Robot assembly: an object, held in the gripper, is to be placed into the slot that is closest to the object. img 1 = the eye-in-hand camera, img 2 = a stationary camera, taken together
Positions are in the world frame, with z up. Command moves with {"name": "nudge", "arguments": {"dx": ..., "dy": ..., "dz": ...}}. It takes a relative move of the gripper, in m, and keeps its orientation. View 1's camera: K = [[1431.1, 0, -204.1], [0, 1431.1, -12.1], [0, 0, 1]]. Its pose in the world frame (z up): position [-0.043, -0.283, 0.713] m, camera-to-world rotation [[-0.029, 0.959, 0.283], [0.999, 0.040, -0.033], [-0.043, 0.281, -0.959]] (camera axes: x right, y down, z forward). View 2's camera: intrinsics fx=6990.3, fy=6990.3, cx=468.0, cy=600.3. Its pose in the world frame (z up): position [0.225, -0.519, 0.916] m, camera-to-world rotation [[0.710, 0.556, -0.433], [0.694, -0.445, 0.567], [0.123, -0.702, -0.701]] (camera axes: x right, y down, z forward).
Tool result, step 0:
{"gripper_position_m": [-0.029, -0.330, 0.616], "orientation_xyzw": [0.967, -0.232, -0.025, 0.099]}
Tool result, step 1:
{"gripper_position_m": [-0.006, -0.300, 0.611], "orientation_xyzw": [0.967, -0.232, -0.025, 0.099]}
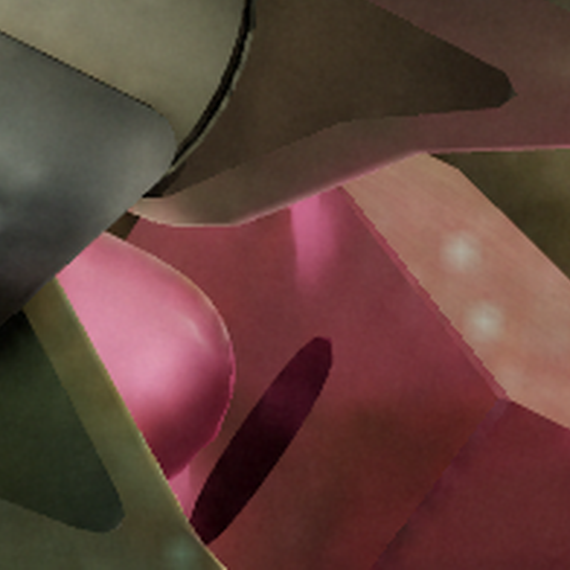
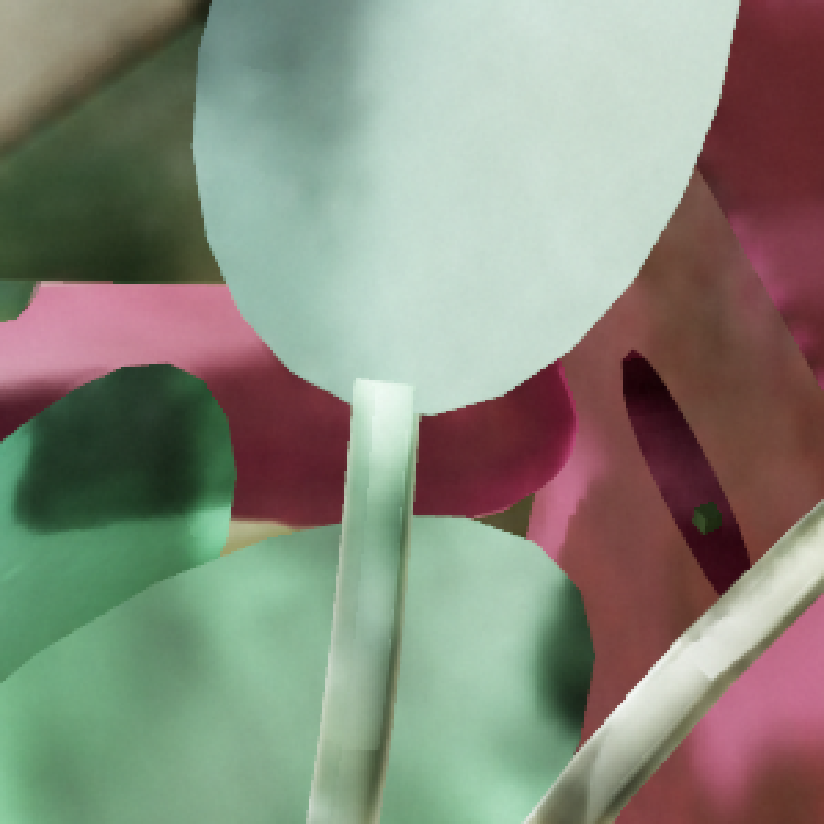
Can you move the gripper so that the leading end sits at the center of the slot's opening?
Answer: {"name": "nudge", "arguments": {"dx": 0.005, "dy": 0.007, "dz": -0.009}}
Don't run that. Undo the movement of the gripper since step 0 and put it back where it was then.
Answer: {"name": "nudge", "arguments": {"dx": -0.023, "dy": -0.030, "dz": 0.005}}
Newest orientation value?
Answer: [0.967, -0.232, -0.025, 0.099]
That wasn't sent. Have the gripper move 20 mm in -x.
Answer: {"name": "nudge", "arguments": {"dx": -0.020, "dy": 0.000, "dz": 0.000}}
